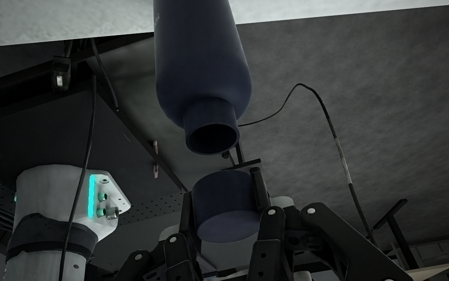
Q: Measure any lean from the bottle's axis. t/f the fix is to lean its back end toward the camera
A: false

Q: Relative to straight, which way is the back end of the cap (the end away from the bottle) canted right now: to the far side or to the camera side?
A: Camera side

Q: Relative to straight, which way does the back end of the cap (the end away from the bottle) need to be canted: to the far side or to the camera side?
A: Far side

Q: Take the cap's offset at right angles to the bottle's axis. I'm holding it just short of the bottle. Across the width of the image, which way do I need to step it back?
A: To the left.

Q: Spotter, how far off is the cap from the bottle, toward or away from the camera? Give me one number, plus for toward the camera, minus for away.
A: -14.5 mm

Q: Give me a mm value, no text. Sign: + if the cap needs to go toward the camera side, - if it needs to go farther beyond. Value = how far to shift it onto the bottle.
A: 14.5
